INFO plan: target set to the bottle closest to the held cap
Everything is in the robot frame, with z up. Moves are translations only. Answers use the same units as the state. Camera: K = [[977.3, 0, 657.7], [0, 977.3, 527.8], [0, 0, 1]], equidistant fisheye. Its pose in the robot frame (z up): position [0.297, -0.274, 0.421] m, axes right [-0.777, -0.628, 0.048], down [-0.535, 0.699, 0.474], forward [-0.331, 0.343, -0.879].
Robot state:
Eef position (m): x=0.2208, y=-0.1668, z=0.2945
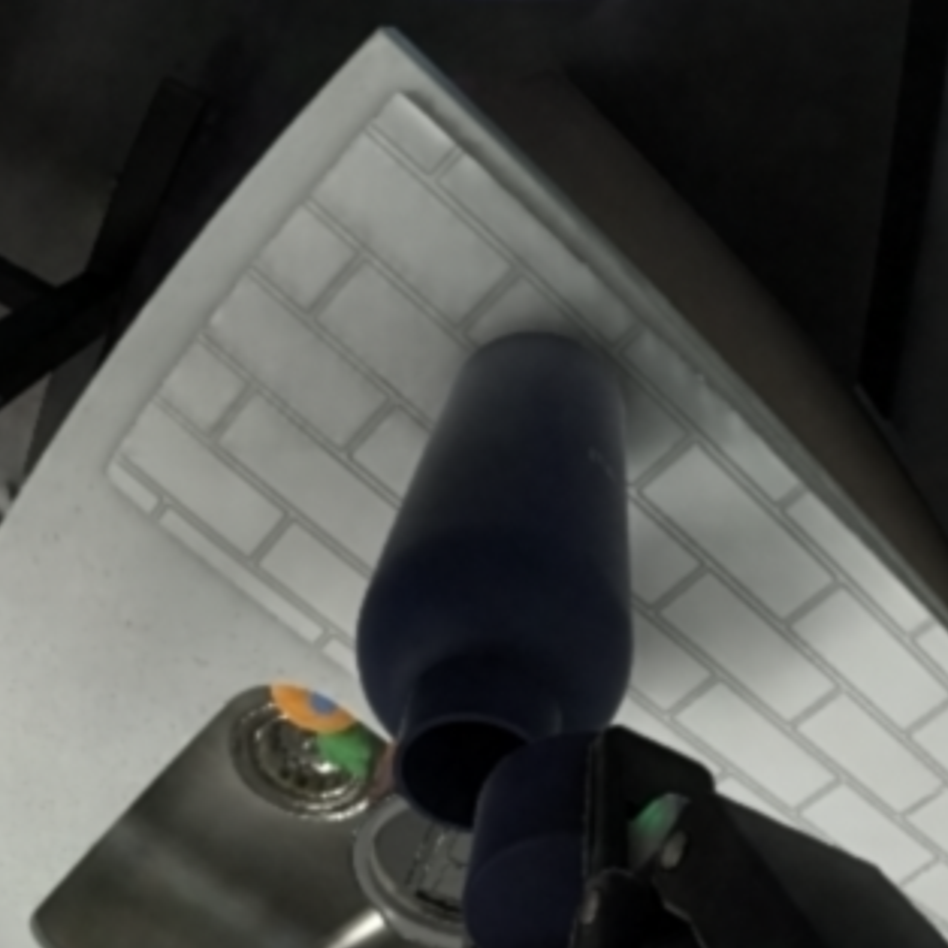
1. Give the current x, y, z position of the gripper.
x=0.2208, y=-0.1668, z=0.2945
